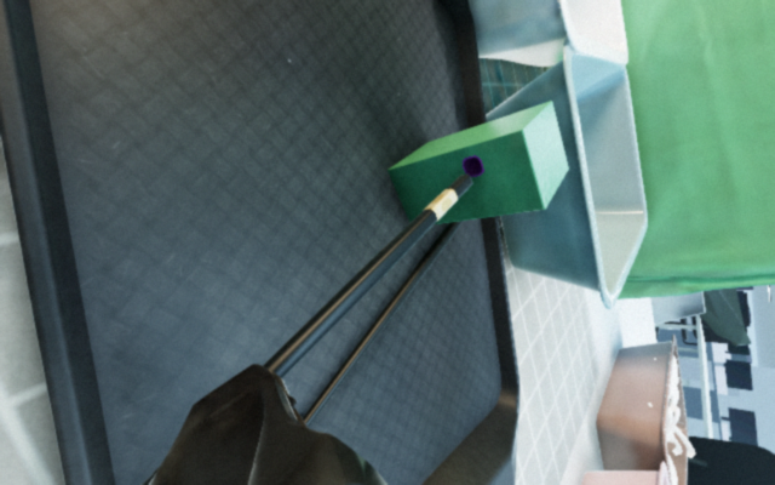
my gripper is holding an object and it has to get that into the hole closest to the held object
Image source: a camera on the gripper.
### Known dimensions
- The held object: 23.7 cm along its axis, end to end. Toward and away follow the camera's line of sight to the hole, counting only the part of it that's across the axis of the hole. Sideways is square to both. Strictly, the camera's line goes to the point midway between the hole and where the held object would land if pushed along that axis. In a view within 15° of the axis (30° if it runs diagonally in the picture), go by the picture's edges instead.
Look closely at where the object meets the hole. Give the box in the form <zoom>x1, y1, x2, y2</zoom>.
<zoom>390, 110, 520, 240</zoom>
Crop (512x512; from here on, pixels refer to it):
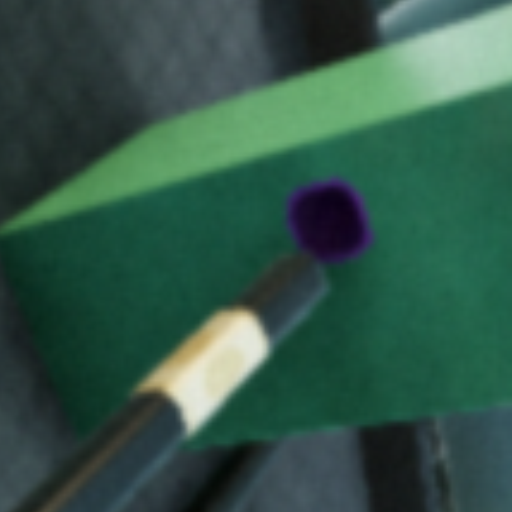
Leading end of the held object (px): [301, 274]
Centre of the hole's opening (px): [327, 222]
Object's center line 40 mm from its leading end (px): [145, 429]
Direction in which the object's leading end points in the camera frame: [0.59, -0.56, 0.58]
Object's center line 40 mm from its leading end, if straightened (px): [160, 411]
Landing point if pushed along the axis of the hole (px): [343, 234]
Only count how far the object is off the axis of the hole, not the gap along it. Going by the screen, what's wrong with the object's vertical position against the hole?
It's low
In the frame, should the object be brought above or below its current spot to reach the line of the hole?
Above
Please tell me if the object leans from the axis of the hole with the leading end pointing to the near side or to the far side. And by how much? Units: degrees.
Near side, 5.4°
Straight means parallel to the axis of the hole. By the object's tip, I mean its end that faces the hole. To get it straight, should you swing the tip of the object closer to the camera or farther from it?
farther
